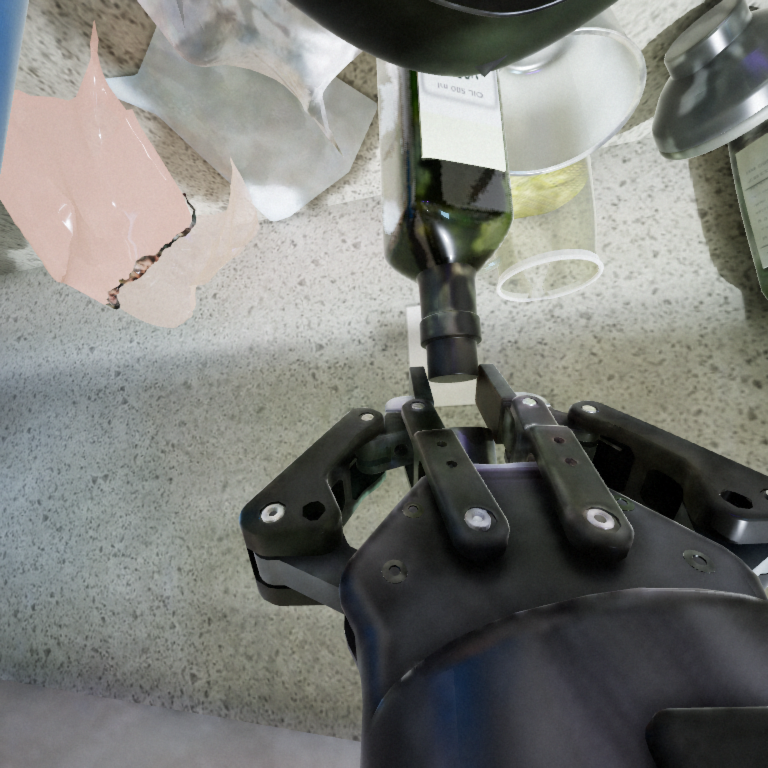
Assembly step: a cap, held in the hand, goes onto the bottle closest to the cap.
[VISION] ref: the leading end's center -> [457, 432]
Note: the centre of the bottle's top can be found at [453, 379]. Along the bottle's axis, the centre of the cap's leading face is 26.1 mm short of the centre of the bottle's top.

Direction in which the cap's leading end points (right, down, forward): [-0.02, -0.96, 0.29]
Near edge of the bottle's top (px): [452, 374]
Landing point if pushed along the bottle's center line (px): [453, 374]
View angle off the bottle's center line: 80 degrees
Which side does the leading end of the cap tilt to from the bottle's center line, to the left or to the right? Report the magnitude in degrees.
1 degree left
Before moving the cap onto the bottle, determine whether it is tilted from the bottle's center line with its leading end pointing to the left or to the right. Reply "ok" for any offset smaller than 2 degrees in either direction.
ok
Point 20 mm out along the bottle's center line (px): [456, 419]
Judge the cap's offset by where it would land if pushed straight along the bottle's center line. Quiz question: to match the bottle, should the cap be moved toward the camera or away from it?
Away from it
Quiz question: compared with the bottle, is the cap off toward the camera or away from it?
Toward it
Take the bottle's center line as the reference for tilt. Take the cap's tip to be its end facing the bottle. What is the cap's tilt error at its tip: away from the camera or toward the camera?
The tip is off by 7° away from the camera.
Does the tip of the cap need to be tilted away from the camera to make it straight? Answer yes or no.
no
